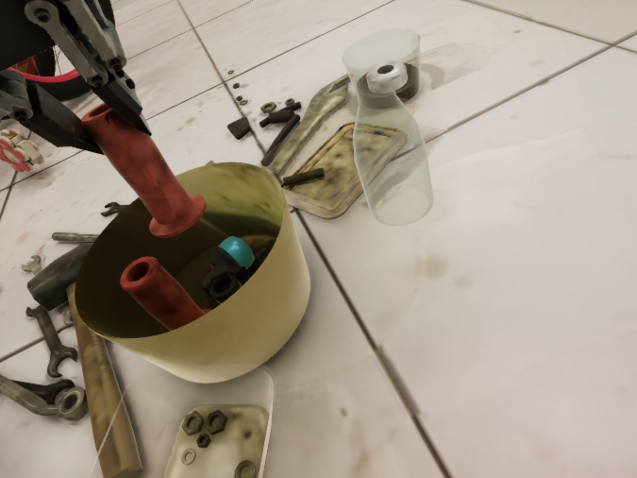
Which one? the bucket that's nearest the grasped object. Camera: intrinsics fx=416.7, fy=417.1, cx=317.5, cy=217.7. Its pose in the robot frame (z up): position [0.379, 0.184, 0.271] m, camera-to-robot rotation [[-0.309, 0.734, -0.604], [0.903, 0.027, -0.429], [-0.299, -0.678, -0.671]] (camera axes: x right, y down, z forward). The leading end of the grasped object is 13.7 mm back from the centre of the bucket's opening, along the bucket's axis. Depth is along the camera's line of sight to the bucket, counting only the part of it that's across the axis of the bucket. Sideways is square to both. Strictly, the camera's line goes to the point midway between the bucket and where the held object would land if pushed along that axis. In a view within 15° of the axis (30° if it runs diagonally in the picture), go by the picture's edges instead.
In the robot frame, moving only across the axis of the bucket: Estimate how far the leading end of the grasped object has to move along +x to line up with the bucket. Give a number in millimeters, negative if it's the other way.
+6.4

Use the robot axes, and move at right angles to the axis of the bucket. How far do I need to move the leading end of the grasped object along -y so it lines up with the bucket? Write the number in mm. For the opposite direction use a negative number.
+4.7

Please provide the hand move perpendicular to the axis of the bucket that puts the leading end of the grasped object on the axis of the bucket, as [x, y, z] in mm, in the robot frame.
[6.4, -4.7, 0.0]

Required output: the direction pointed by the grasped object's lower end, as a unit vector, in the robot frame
[0.07, 0.06, -1.00]

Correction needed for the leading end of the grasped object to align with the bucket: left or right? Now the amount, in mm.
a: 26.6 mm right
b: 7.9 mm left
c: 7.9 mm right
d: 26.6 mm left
b

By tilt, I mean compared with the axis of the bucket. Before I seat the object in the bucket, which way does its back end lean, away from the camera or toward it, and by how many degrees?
Away from the camera, by 5 degrees.

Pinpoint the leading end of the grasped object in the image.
(179, 217)

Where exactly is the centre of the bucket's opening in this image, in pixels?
(179, 236)

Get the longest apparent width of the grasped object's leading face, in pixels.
62 px

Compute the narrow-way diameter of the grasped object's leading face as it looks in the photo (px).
28 px

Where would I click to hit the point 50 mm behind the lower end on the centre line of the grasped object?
(137, 159)

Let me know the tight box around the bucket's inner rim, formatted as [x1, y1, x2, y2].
[77, 163, 283, 338]

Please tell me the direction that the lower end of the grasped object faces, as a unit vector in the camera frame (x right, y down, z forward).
[0.33, 0.73, 0.60]

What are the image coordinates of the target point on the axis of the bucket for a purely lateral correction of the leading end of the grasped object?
(169, 223)

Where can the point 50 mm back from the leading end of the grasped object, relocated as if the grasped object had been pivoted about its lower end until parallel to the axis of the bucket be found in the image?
(137, 162)

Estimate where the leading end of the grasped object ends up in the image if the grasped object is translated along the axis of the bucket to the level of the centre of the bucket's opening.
(189, 229)

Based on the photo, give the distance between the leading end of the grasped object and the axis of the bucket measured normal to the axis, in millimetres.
7.9 mm
